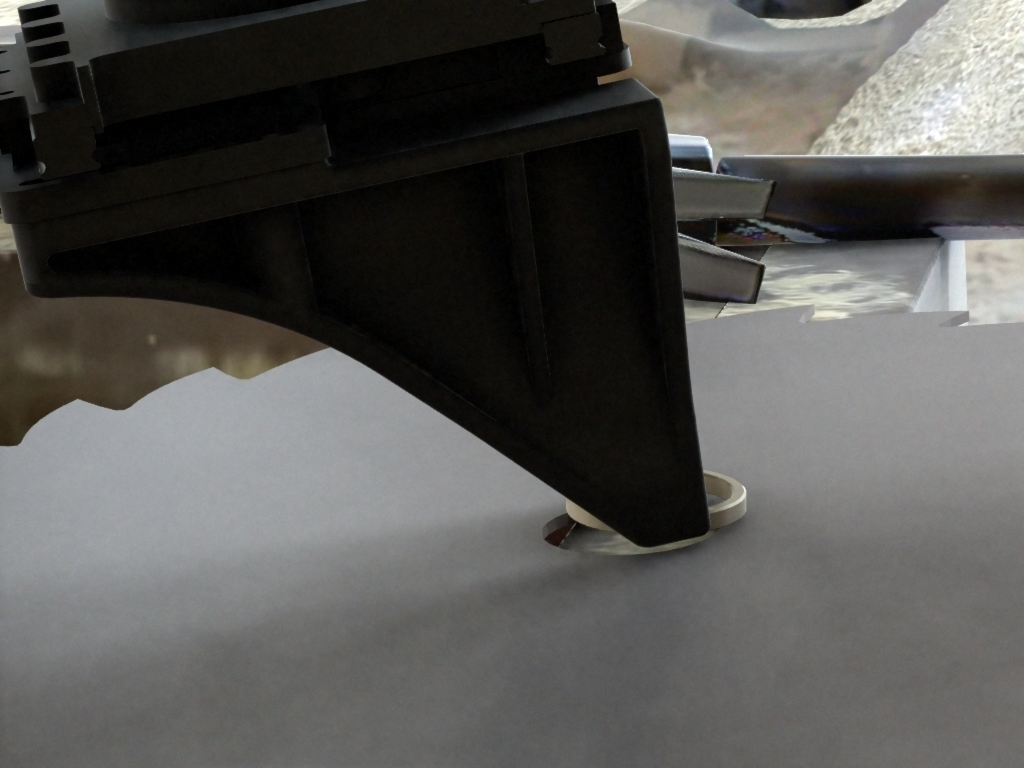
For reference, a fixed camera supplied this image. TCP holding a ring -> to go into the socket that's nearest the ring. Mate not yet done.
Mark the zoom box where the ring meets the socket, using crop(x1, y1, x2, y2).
crop(470, 310, 910, 750)
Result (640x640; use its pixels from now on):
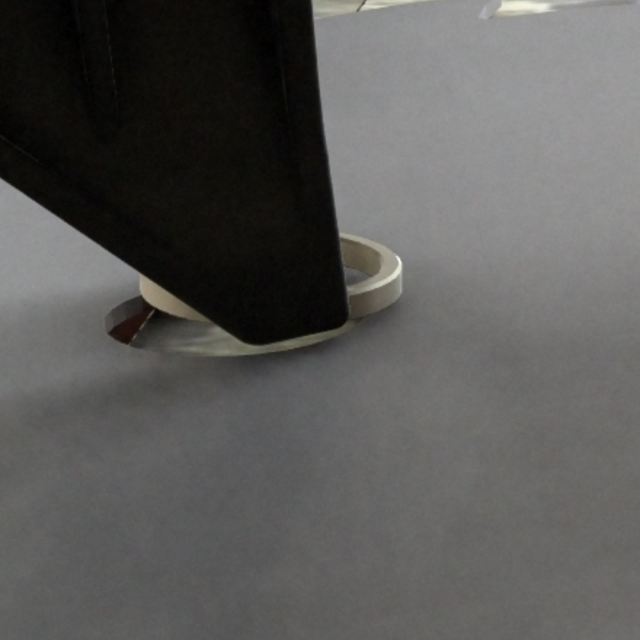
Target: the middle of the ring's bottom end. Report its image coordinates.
[271, 290]
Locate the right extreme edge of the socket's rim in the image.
[368, 307]
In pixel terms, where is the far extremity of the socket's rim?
[233, 277]
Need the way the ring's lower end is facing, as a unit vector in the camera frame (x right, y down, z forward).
[0.01, 0.97, 0.25]
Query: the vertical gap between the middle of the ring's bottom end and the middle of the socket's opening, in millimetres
1.6
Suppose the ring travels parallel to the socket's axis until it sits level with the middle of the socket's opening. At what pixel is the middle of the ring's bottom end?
[271, 303]
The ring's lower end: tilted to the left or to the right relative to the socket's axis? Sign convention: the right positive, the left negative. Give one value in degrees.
-3
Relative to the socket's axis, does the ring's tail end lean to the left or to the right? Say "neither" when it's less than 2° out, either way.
right
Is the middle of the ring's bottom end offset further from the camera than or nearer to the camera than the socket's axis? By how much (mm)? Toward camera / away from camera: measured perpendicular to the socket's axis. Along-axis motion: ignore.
4.1 mm further
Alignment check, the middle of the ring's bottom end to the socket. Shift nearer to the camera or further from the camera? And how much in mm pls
4.1 mm nearer
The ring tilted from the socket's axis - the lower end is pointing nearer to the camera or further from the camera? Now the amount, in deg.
0°
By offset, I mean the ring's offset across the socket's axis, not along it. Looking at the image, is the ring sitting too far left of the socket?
No
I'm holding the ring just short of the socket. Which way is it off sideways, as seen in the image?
Right.
